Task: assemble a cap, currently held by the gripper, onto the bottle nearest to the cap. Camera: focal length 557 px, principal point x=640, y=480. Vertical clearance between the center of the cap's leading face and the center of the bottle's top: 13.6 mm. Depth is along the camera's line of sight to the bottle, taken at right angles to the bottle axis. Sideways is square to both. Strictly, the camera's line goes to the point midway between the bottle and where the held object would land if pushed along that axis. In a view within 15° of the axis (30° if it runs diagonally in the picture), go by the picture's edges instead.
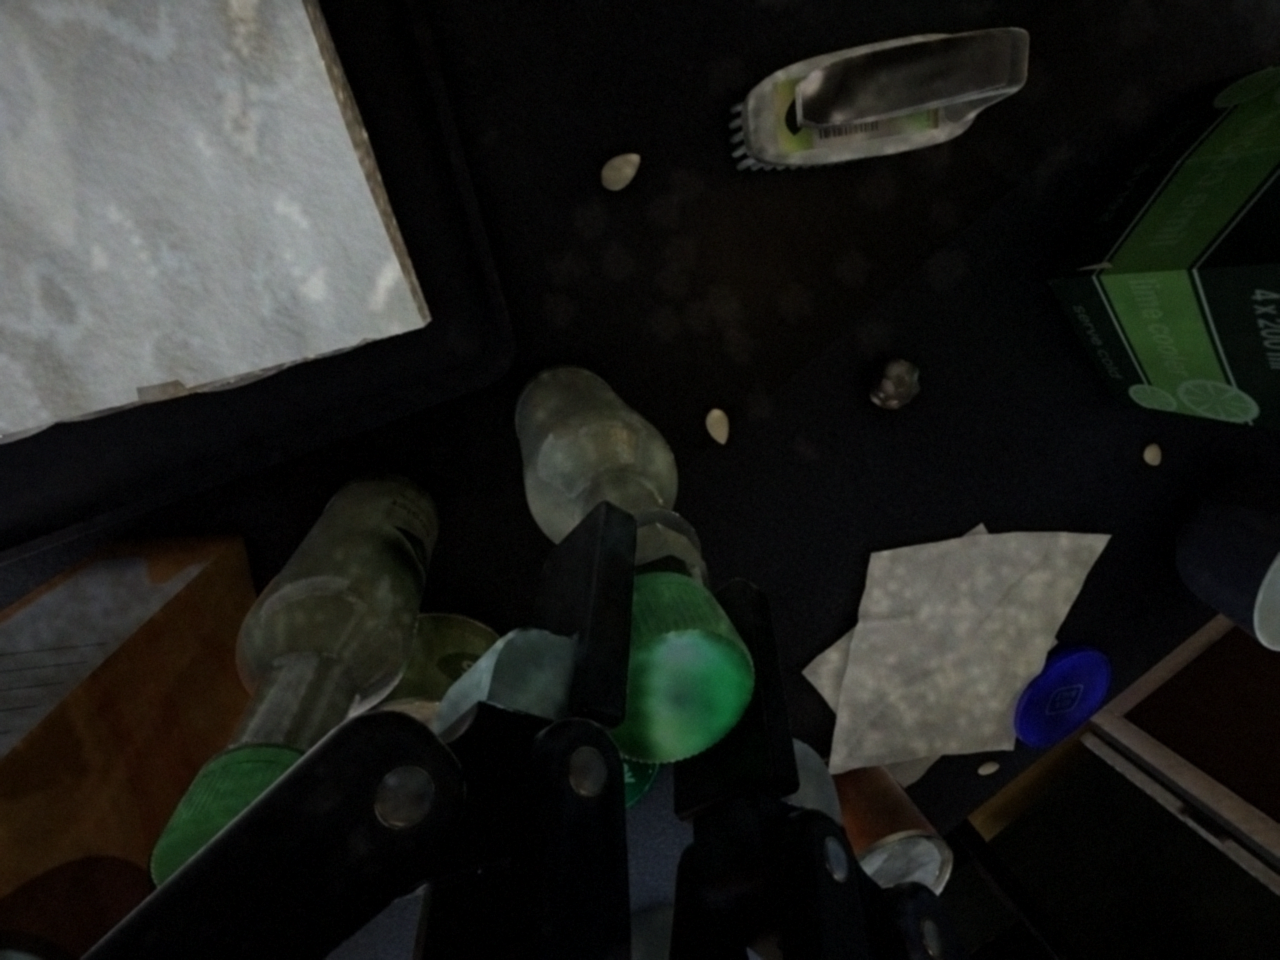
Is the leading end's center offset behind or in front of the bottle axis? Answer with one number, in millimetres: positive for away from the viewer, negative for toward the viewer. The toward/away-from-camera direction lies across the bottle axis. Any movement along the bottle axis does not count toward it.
-3
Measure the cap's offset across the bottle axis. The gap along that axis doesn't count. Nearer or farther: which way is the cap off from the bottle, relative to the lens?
Nearer
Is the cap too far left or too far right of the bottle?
left
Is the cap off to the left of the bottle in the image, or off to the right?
It's off to the left.
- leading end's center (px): x=650, y=637
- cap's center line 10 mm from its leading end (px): x=666, y=675
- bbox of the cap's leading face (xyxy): [576, 571, 720, 697]
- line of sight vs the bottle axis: 35°
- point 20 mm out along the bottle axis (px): x=696, y=657
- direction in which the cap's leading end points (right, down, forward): [-0.24, -0.35, 0.91]
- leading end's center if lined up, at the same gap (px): x=684, y=635
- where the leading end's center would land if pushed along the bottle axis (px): x=632, y=596
